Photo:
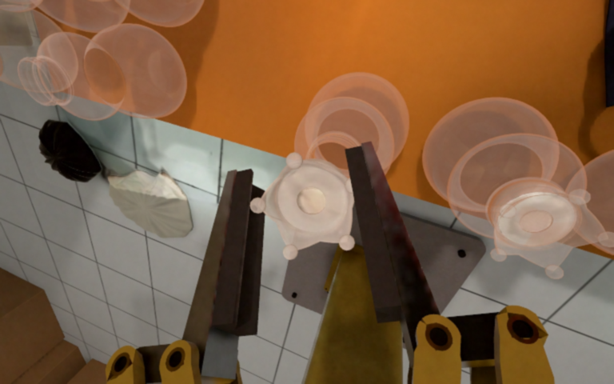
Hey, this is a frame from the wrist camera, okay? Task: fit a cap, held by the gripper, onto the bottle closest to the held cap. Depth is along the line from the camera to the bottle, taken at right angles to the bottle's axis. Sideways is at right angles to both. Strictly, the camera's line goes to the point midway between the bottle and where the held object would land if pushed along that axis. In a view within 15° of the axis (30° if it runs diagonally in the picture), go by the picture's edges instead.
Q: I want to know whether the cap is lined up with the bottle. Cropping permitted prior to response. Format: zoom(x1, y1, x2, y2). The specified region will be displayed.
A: zoom(250, 100, 420, 270)
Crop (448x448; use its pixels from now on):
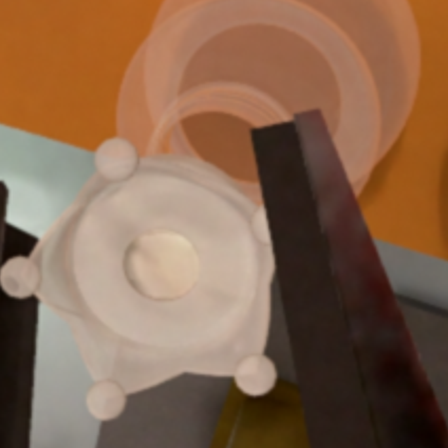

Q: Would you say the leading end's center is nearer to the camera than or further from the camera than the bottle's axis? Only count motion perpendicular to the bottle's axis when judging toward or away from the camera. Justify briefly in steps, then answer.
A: Leading end at (169, 243), bottle at (214, 176)
Gap along the axis ≈ 30.6 mm
Pushed straight on, it lands at (203, 189)
Its miss has a component of 16.7 px further from the camera
Scale that way ≈ 3.64 px/mm
Offset = 16.7 / 3.64 = 4.6 mm
Answer: further

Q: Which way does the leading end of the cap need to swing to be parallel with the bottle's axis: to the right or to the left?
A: right

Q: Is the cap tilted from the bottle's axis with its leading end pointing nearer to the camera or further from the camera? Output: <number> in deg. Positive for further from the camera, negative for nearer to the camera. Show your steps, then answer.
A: If it were straight, the cap would be seen about 31° from end-on
It's seen about 18° from end-on
Its rear end leans 31 - 18 = 13° nearer to the camera, so its leading end points further from the camera
Answer: 13

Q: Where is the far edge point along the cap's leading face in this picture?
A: (127, 314)

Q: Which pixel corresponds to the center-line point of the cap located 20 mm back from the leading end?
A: (158, 274)

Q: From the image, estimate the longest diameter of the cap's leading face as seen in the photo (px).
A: 181

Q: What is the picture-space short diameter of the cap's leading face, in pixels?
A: 170

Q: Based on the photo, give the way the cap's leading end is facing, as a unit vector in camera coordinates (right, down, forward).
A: [0.13, -0.29, 0.95]

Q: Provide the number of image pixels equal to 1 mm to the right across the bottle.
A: 4.1
